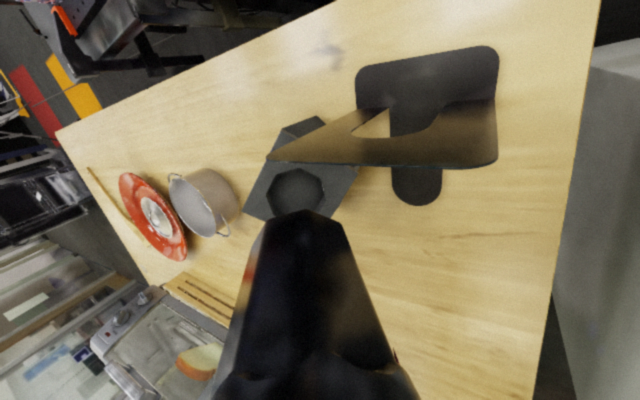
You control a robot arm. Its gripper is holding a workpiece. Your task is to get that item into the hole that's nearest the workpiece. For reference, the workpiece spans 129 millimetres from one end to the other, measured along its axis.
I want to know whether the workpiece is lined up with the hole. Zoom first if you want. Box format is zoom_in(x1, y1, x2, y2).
zoom_in(110, 70, 440, 400)
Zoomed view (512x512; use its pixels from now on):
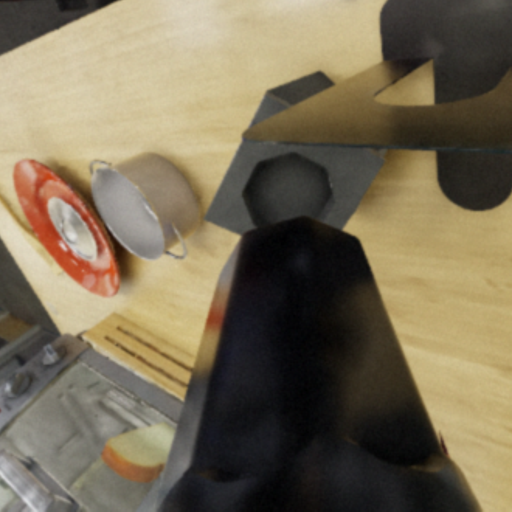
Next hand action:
Tilt the workpiece's rear end 11 degrees to the near side, pivoting on its leading end. Shift the workpiece 1.5 mm left and 8.6 mm to the far side. Then push it straight in.
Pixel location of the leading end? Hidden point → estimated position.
(296,275)
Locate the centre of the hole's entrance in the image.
(289,197)
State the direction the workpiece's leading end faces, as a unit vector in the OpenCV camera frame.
[-0.10, -0.54, 0.84]
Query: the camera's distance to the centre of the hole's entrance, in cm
24.8 cm
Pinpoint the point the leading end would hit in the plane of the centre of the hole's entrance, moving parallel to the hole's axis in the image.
(291,184)
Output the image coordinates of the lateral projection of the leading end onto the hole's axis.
(293,295)
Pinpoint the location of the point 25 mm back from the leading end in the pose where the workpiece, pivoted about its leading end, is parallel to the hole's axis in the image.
(299,318)
